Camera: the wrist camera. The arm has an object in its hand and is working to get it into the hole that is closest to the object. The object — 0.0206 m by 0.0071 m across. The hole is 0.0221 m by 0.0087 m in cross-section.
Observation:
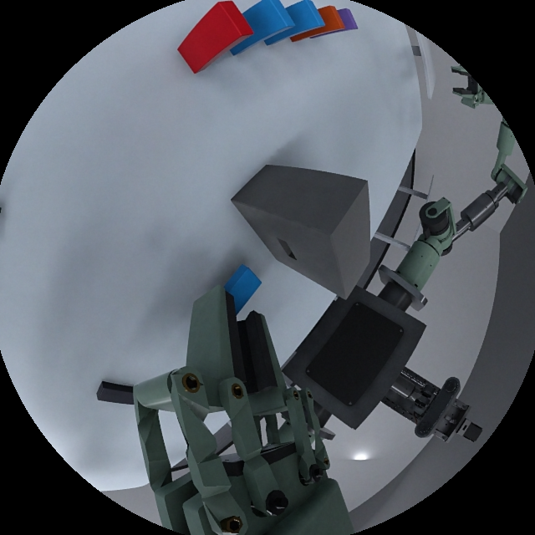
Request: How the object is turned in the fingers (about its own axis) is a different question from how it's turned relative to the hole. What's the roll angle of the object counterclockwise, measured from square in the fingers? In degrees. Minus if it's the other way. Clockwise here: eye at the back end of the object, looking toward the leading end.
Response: -12
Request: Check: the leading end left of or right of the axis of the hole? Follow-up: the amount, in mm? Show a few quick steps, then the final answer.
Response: Leading end at [252, 273], hole at [287, 249]
Gap along the axis ≈ 25.3 mm
Pushed straight in, it lands at [276, 244]
Its miss has a component of 11.7 px left
Scale that way ≈ 1.52 px/mm
Offset = 11.7 / 1.52 = 7.7 mm
Final answer: Left, 7.7 mm
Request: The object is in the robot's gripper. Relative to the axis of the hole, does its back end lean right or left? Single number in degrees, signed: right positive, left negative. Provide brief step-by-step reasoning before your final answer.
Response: Leading end at [252, 273]
10 mm back along its center line: [243, 285]
If it were straight, that would be at [243, 285]
The difference has a component of 0.1 px right
At about 1.54 px/mm, that's 0.1 / 1.54 = 0.1 mm
Its back end leans asin(0.1 / 10) = 1° that way, so its leading end points left
Final answer: 1
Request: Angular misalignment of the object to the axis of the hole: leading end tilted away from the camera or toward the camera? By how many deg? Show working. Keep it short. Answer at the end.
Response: If it were straight, the object would be seen about 86° from end-on
It's seen about 82° from end-on
Its back end leans 86 - 82 = 4° toward the camera, so its leading end points away from the camera
Final answer: Away, 4 deg
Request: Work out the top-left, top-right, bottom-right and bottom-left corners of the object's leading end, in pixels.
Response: [241, 263], [249, 267], [262, 282], [255, 278]
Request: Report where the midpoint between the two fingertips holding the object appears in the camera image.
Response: [231, 313]
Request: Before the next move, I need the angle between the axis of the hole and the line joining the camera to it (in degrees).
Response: 74 deg
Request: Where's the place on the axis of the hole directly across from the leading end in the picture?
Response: [262, 280]
